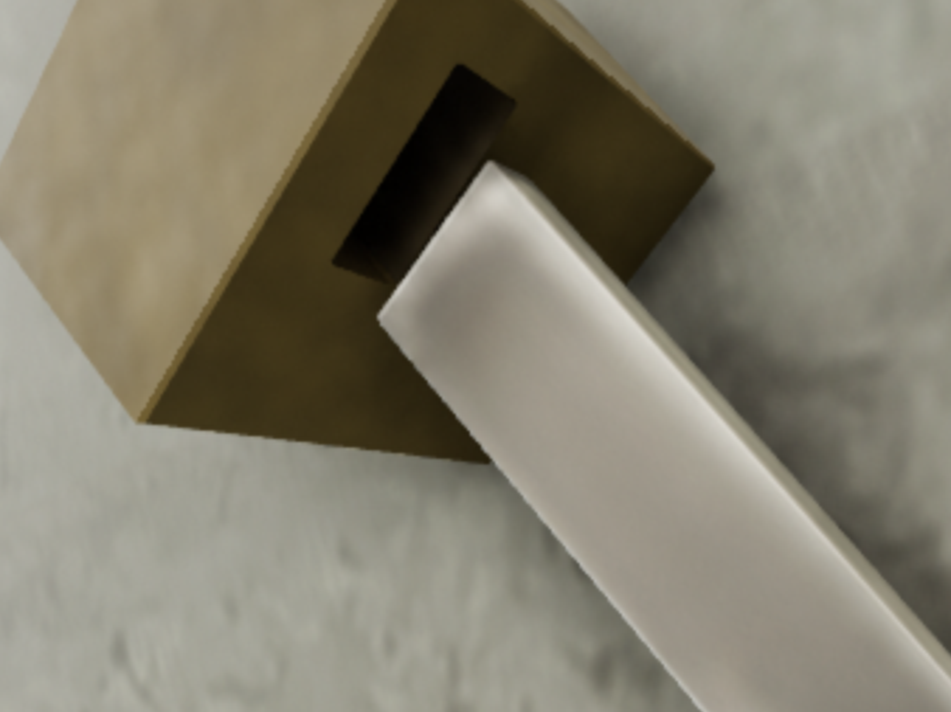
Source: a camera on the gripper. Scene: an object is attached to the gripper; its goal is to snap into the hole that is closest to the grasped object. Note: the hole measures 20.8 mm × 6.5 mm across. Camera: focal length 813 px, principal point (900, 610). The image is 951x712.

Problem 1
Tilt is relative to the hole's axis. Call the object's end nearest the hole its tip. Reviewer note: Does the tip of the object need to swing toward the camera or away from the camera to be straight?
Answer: The tip needs to swing 6° away from the camera.
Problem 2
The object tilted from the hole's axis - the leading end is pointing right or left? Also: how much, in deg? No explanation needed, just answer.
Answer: 0 degrees
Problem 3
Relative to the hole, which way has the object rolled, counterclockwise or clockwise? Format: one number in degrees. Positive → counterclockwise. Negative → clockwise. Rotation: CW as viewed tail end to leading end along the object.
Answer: 1
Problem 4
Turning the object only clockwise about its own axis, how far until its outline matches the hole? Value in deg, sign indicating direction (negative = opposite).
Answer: 1
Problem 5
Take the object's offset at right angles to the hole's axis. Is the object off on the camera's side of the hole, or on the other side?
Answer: the other side
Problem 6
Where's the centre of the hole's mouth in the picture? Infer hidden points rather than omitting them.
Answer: (424, 183)
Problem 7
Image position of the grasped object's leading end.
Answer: (448, 245)
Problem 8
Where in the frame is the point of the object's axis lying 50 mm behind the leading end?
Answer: (799, 652)
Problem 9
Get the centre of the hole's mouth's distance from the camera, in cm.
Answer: 9.1 cm
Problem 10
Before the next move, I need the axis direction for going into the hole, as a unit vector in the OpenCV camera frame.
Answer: [-0.66, -0.74, 0.15]
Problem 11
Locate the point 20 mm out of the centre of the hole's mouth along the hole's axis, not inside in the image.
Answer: (559, 340)
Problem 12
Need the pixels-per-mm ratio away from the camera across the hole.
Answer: 10.4
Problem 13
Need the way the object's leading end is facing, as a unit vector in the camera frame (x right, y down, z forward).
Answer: [-0.66, -0.75, 0.05]
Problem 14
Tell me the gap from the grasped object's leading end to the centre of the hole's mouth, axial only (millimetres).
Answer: 2 mm
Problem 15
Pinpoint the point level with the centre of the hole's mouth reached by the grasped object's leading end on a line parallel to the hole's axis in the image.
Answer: (436, 231)
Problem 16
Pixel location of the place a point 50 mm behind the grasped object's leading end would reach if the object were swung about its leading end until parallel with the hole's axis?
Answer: (792, 647)
